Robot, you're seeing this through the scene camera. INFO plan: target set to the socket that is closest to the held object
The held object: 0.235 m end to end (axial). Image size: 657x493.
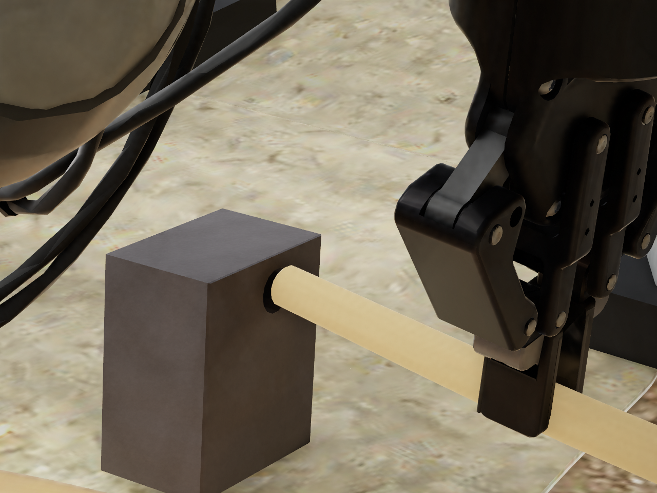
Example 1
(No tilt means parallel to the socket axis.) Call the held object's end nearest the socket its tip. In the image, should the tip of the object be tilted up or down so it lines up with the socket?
down
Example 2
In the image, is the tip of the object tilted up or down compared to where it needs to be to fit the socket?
up
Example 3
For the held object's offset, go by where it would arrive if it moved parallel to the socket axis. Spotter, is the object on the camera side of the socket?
Yes
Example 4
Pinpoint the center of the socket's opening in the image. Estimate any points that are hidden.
(276, 290)
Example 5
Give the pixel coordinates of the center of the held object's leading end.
(282, 283)
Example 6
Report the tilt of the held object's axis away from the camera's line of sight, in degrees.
59
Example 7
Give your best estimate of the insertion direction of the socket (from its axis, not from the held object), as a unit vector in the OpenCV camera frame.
[-0.83, -0.22, 0.51]
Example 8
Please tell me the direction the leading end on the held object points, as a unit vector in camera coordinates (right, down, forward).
[-0.80, -0.33, 0.50]
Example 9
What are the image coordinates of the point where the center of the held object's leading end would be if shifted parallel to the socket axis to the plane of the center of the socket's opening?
(274, 281)
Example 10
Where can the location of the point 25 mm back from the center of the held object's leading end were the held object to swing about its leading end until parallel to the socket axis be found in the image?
(346, 301)
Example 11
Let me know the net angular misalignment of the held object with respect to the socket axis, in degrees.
7
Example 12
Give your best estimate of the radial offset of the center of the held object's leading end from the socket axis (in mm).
3.7
